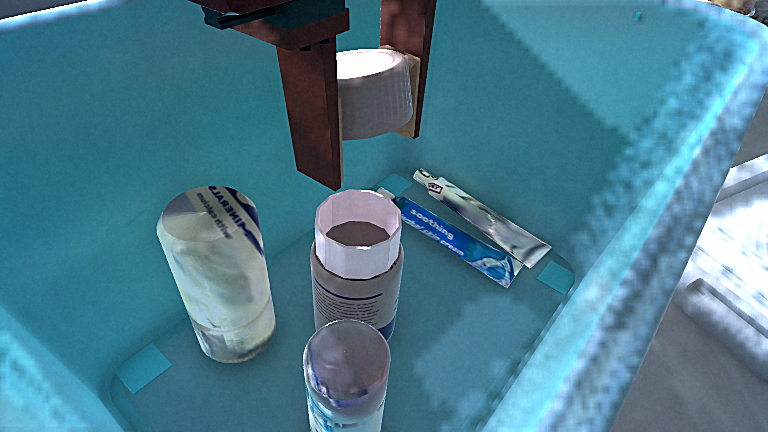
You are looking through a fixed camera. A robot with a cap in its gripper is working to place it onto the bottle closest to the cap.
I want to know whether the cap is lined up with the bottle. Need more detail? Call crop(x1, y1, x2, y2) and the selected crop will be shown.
crop(180, 30, 510, 360)
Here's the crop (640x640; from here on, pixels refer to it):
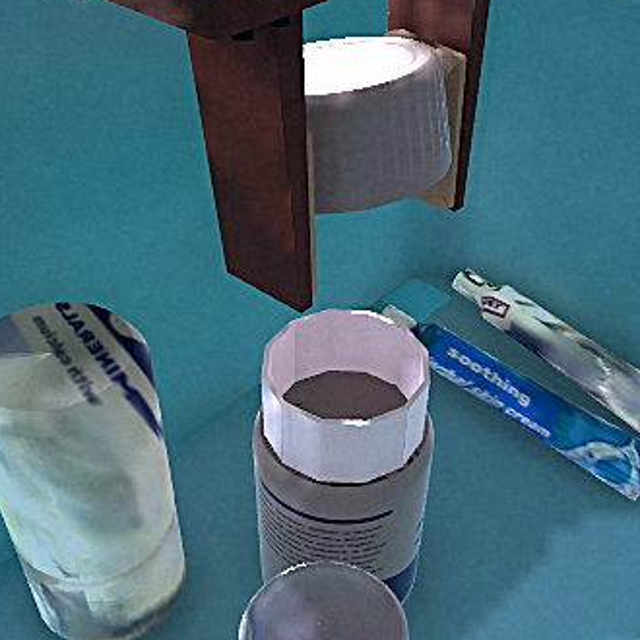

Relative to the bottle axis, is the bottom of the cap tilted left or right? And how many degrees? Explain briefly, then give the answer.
Bottom at [349, 171]
20 mm back along its center line: [335, 83]
If it were straight, that would be at [351, 88]
The difference has a component of 16.5 px left
At about 4.71 px/mm, that's 16.5 / 4.71 = 3.5 mm
Its back end leans asin(3.5 / 20) = 10° that way, so its bottom points right
So: Right, 10°

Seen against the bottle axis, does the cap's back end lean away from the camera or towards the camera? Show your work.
If it were straight, the cap would be seen about 59° from end-on
It's seen about 69° from end-on
Its back end leans 69 - 59 = 10° away from the camera, so its bottom points towards the camera
So: Away

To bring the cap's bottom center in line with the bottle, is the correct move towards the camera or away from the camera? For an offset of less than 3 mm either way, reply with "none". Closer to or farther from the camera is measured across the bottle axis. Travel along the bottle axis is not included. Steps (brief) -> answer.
Bottom at [349, 171], bottle at [346, 363]
Gap along the axis ≈ 39.0 mm
Pushed straight on, it lands at [344, 303]
Its miss has a component of 60.0 px away from the camera
Scale that way ≈ 2.68 px/mm
Offset = 60.0 / 2.68 = 22.4 mm
So: Towards

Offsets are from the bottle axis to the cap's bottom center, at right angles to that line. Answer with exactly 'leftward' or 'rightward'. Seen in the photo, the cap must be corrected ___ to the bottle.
rightward
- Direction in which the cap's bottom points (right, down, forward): [0.12, 0.83, 0.55]
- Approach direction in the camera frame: [-0.06, 0.73, 0.68]
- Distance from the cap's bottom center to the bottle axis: 22.4 mm
